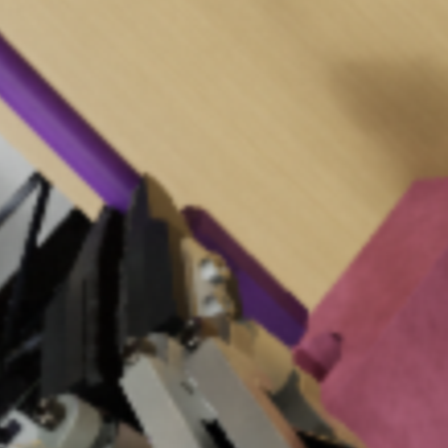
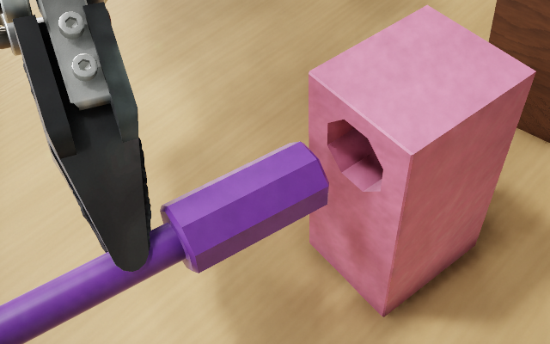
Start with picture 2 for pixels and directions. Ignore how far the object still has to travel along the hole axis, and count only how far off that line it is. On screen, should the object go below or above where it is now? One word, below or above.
below

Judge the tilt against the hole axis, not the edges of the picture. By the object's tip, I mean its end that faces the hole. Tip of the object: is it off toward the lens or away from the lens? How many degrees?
Toward the lens, 2°

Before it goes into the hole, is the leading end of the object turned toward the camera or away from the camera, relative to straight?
toward

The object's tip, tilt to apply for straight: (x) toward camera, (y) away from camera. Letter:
y

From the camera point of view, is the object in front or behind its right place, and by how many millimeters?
Behind, 1 mm

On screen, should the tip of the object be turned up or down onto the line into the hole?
up
